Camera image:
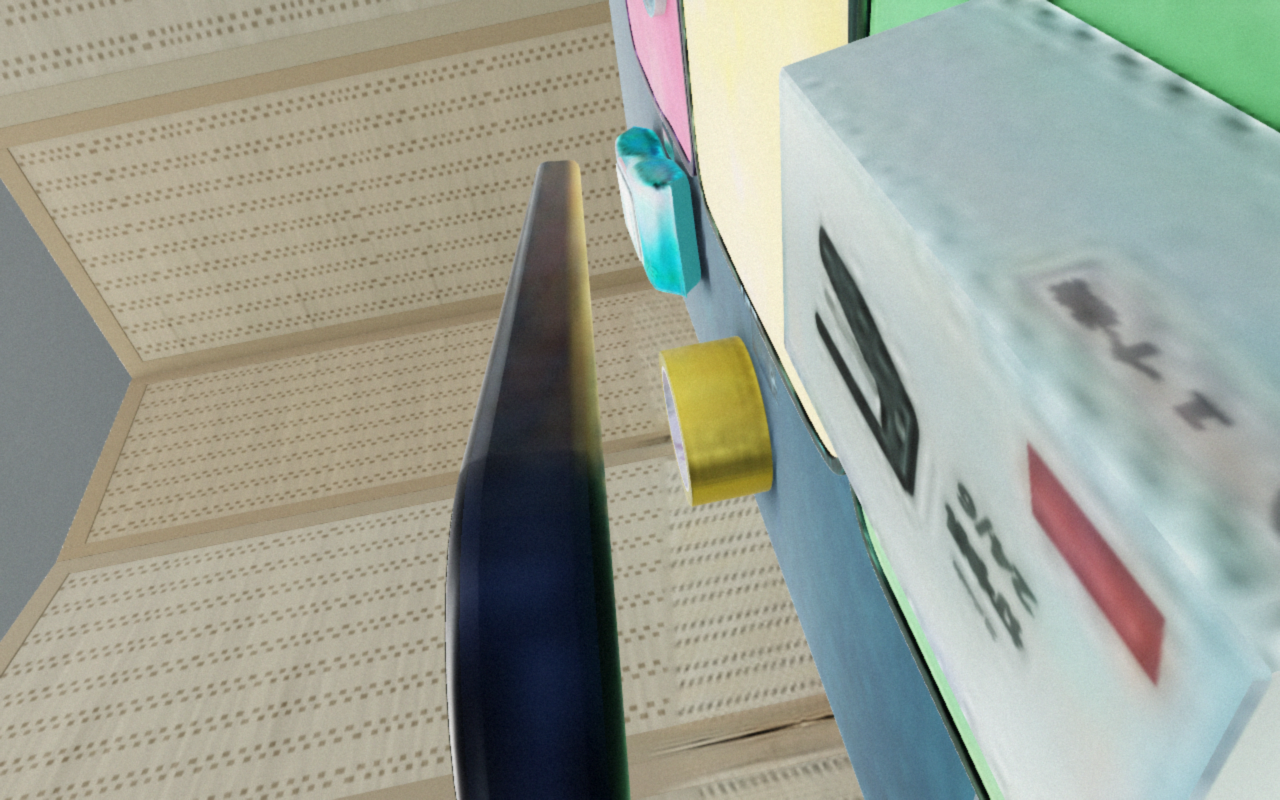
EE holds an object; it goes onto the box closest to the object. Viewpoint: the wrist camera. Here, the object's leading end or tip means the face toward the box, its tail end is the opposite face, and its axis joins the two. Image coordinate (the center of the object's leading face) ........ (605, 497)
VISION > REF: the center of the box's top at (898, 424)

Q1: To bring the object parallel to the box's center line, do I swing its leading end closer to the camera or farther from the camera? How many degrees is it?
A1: 1° closer
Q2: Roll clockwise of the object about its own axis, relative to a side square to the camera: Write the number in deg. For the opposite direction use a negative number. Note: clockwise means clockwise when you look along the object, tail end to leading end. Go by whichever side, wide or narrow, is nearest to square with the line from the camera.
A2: 28
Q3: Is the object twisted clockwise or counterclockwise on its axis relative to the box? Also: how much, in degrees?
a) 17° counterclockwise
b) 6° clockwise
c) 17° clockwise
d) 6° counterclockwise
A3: a
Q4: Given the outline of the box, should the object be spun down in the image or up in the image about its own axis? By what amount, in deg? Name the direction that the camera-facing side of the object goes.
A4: 17° down
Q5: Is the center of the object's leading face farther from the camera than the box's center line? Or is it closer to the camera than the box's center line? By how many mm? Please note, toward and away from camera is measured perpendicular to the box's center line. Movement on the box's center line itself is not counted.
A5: 6.8 mm farther
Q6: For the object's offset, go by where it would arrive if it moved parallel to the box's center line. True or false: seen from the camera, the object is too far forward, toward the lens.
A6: False
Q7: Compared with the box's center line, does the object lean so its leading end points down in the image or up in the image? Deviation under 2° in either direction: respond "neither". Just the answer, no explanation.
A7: down
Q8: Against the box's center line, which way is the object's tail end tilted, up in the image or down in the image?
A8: up
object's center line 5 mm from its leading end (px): (573, 500)
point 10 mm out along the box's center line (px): (832, 437)
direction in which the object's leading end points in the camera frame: [1.00, -0.08, 0.05]
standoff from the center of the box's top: 44.4 mm
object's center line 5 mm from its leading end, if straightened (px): (573, 504)
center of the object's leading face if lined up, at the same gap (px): (602, 484)
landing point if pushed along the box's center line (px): (887, 440)
